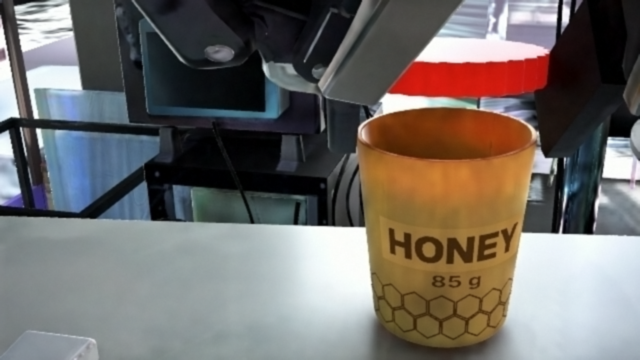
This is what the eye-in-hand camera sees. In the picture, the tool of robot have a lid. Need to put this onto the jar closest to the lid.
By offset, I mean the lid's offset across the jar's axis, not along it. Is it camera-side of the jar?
No.
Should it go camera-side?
Yes.
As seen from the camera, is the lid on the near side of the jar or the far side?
far
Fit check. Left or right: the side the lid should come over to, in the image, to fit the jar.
Right
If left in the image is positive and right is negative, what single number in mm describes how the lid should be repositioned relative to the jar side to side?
-0.7 mm
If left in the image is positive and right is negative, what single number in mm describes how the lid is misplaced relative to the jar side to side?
+0.7 mm
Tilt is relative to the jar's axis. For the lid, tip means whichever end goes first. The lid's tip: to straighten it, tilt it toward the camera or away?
Away, by 4°.
